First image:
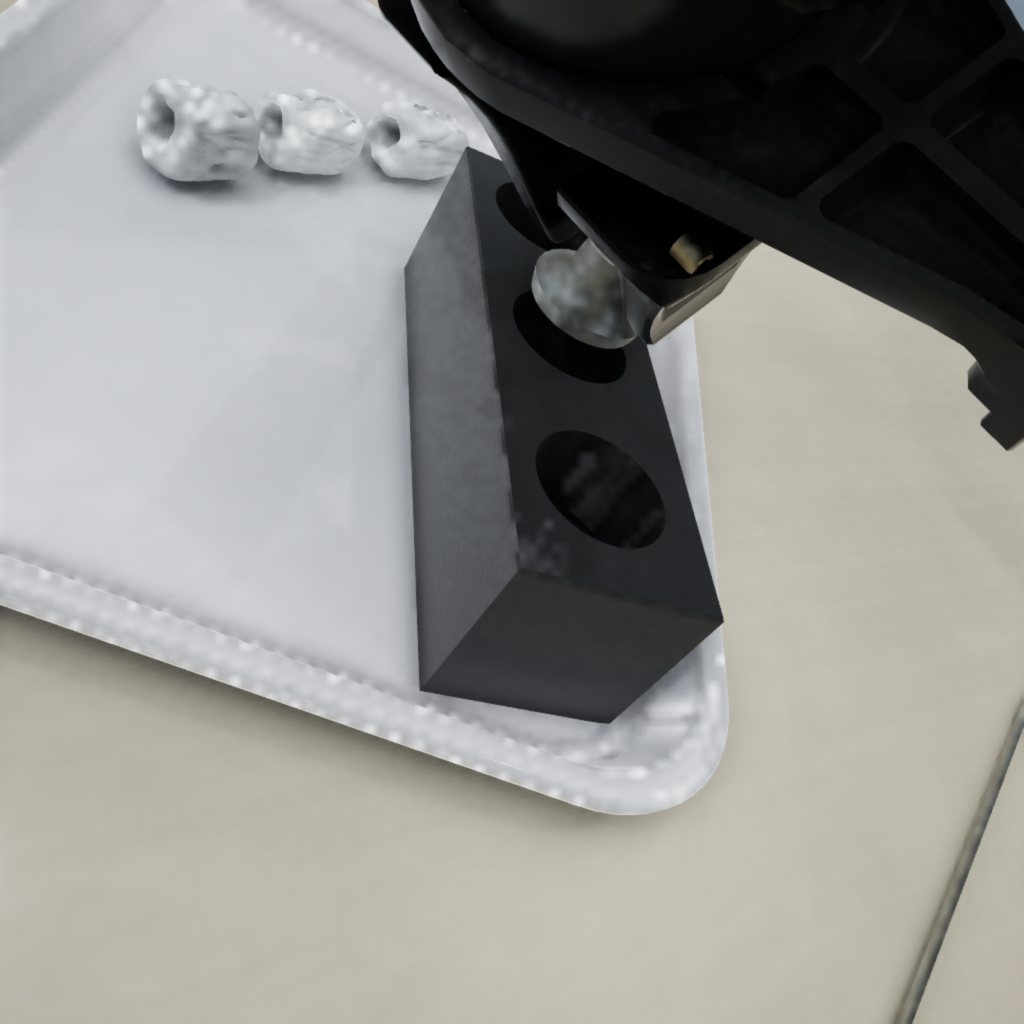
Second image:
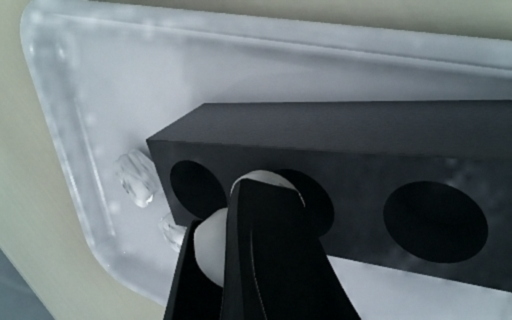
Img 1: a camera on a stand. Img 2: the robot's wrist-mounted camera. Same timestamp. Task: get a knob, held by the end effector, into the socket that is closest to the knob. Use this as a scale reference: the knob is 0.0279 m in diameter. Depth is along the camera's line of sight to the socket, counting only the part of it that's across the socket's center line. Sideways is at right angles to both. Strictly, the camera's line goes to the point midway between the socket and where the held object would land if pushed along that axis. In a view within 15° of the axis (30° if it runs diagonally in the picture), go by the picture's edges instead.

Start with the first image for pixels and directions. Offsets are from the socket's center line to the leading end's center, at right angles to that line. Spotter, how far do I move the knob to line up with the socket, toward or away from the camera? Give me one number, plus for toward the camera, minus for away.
+7.7 mm
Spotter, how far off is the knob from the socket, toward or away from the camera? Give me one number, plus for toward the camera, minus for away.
-7.7 mm
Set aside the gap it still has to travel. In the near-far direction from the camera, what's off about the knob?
It's too far from the camera.
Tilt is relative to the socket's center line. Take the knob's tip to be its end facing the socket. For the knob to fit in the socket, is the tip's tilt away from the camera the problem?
Yes
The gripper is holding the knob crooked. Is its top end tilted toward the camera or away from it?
toward
